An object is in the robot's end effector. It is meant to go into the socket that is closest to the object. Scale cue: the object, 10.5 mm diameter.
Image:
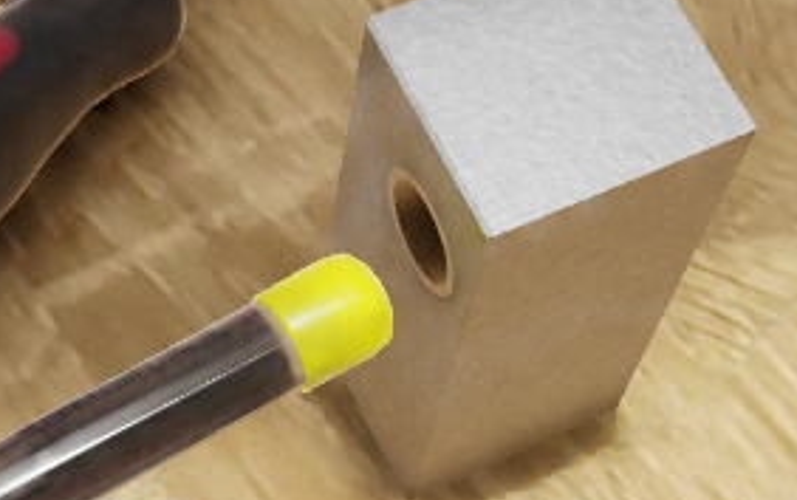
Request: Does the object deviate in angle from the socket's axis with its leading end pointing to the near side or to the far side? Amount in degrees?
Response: Far side, 5°
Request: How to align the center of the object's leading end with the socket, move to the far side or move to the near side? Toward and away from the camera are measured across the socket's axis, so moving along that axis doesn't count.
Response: Far side
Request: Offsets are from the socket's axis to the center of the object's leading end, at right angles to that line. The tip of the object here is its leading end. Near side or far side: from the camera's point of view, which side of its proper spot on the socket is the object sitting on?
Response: Near side
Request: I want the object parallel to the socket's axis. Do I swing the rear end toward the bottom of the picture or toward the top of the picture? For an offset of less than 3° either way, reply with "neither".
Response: Up
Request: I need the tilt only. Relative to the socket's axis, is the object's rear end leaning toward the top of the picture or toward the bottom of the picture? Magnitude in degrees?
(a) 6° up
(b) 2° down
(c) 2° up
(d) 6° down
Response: d
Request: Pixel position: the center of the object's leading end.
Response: (371, 293)
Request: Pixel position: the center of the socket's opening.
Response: (420, 232)
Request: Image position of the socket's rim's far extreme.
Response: (404, 239)
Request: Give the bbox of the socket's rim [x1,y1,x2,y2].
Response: [393, 178, 447, 286]
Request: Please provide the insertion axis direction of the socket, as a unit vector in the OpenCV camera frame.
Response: [0.88, -0.34, 0.34]
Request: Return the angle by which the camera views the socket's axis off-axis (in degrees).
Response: 73°
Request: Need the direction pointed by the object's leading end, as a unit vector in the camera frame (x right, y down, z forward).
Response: [0.81, -0.42, 0.41]
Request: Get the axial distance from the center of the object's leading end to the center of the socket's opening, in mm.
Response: 8.3 mm
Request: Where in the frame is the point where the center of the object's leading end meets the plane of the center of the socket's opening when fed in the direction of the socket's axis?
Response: (448, 262)
